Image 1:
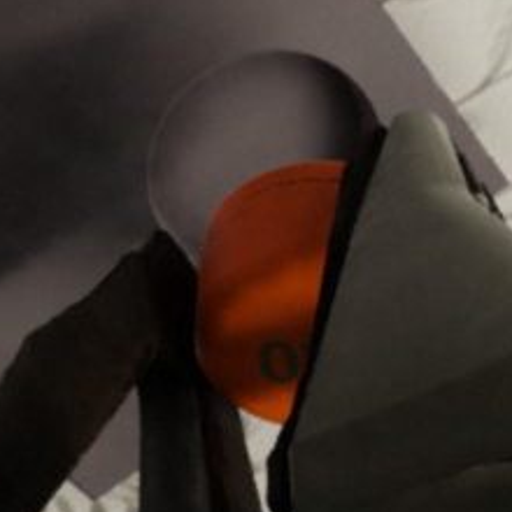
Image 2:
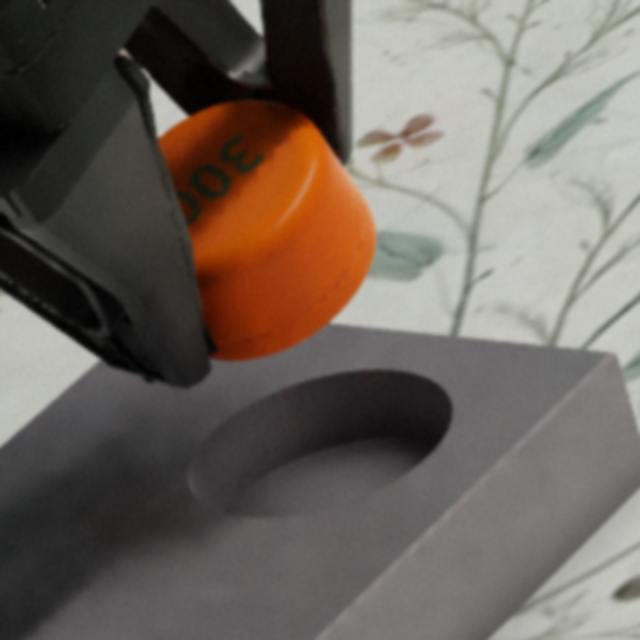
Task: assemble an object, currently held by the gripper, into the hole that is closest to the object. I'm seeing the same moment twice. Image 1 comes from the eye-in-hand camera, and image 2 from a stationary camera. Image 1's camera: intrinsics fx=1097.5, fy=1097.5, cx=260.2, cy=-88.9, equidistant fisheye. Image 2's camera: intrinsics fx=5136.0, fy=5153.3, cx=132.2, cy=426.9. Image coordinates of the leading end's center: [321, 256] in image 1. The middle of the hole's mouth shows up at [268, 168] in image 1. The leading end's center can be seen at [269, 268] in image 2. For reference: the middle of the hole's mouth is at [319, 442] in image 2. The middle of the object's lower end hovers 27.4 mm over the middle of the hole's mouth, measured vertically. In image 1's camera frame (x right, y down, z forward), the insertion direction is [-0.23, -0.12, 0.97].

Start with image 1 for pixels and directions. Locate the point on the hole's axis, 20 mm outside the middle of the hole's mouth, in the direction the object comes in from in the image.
[303, 219]
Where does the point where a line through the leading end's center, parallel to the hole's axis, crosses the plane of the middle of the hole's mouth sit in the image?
[270, 181]
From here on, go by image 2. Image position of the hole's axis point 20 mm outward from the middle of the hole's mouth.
[278, 312]
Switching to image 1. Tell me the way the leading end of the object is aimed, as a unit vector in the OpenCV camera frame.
[0.03, -0.39, 0.92]
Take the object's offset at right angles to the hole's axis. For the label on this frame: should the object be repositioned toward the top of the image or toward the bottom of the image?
Top
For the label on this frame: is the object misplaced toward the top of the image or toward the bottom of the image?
Bottom
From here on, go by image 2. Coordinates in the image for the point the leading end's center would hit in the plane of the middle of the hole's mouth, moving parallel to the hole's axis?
[326, 447]
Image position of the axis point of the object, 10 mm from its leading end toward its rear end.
[237, 220]
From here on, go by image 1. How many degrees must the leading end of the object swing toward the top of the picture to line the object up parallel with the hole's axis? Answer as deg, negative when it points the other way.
-16
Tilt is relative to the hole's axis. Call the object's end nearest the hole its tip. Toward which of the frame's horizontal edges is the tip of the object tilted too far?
Toward the top edge
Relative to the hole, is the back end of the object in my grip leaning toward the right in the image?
No
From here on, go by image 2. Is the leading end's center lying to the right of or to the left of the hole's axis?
right
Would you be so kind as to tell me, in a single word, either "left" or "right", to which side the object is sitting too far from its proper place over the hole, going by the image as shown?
right
